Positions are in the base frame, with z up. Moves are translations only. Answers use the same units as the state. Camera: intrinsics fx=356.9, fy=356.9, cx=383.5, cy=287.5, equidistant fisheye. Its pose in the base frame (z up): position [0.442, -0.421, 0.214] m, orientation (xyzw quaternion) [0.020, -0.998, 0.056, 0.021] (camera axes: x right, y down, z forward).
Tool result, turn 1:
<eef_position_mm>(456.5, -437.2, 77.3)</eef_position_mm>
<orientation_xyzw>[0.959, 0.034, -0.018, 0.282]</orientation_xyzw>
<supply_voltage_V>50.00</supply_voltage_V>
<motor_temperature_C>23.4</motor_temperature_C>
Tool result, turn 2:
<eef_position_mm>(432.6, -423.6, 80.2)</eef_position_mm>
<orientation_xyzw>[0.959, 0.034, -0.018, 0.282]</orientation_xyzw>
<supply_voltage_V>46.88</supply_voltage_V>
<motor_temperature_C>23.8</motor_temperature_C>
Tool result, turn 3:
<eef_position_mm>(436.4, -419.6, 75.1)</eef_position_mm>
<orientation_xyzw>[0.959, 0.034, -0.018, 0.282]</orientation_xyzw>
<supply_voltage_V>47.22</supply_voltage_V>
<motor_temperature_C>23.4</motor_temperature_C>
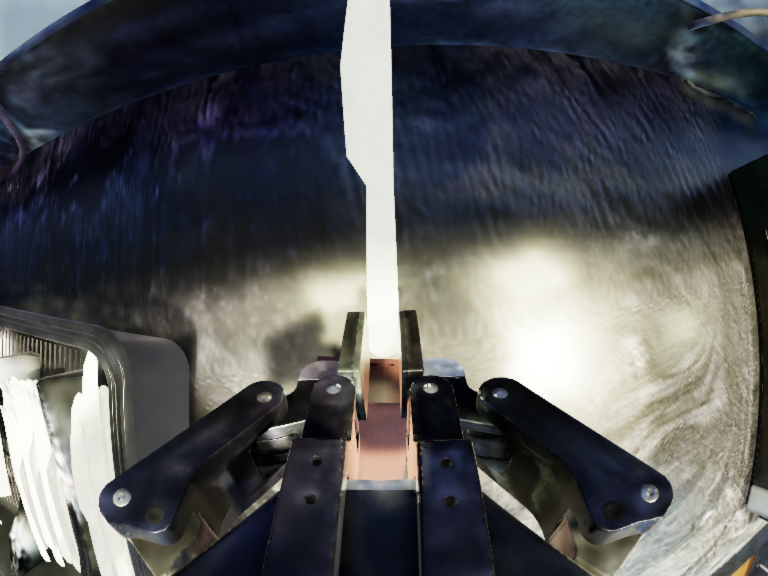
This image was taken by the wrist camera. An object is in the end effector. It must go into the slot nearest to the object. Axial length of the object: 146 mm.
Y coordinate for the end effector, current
-419.6 mm
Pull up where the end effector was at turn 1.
(456.5, -437.2, 77.3)
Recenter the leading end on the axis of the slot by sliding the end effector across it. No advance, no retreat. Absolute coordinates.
(438.3, -421.7, 71.7)
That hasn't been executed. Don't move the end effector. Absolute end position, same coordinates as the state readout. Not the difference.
(436.4, -419.6, 75.1)
